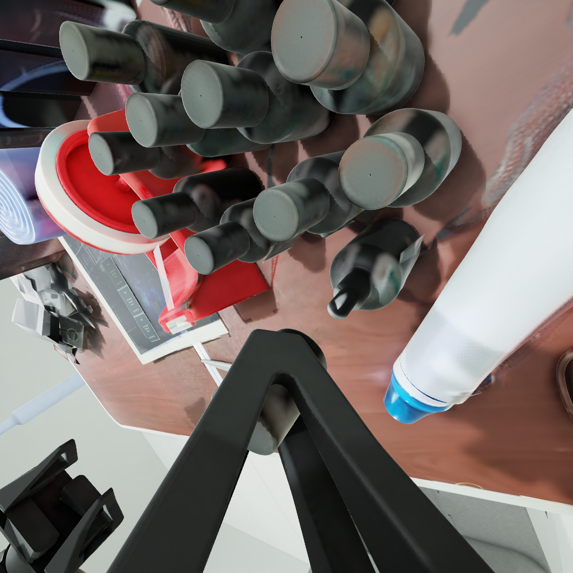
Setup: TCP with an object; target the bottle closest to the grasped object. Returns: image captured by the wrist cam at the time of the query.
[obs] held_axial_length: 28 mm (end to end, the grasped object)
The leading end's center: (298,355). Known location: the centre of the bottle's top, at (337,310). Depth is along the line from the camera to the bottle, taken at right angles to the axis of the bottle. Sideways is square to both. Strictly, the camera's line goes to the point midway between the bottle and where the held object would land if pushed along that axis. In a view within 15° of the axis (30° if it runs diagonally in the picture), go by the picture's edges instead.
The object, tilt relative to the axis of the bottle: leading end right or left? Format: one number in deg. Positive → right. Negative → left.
+1
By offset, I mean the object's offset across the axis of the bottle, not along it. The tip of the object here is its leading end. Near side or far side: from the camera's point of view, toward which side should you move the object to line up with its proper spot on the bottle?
Far side
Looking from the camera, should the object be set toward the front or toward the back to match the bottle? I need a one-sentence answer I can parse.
It should be set toward the back.
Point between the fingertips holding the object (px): (271,357)
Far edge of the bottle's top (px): (332,316)
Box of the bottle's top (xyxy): [327, 300, 347, 319]
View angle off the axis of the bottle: 39 deg
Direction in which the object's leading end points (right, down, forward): [0.53, -0.42, 0.74]
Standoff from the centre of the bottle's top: 3.33 cm
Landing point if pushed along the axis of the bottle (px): (338,305)
